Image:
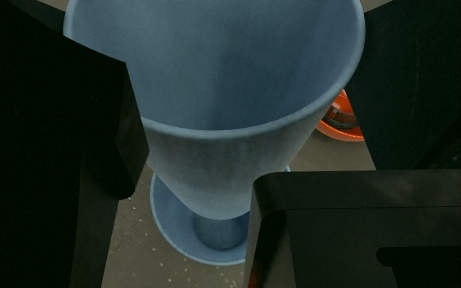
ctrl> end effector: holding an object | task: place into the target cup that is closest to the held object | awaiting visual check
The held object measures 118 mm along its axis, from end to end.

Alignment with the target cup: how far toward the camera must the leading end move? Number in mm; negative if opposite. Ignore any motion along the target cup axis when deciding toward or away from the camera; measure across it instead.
7.8

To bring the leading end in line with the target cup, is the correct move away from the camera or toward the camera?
toward

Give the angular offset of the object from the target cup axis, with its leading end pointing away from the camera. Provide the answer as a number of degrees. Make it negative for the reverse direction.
-5

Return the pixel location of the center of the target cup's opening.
(222,188)

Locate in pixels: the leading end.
(220,173)

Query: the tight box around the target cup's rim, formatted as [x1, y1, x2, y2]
[153, 126, 291, 261]

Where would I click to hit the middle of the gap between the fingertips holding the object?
(216,16)

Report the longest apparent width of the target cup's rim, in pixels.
138

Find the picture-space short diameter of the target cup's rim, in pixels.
134

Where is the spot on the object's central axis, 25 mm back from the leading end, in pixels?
(220,155)

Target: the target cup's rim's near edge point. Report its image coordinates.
(223,261)

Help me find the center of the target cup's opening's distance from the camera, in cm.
19.3 cm

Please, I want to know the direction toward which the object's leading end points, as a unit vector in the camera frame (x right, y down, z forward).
[-0.01, 0.46, 0.89]

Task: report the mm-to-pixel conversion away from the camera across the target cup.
1.6

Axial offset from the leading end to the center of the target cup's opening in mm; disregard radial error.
Can't tell exactly when looking along the axis: roughly 0 to 14 mm. A side view would settle it.

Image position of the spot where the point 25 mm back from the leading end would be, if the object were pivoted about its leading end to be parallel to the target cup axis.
(220,159)

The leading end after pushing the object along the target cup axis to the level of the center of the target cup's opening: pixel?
(220,175)
